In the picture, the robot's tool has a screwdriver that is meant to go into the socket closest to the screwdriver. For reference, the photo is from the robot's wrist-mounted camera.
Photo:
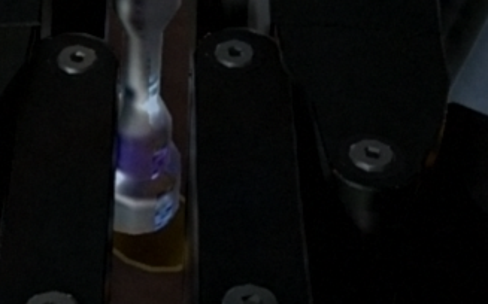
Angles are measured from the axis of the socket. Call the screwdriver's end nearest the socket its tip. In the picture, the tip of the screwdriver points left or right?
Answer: right

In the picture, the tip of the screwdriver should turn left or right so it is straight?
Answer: left

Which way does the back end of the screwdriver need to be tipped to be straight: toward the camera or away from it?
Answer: The back end needs to be tipped away from the camera.

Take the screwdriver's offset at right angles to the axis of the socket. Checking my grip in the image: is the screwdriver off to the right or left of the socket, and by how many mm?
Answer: Left, 3 mm
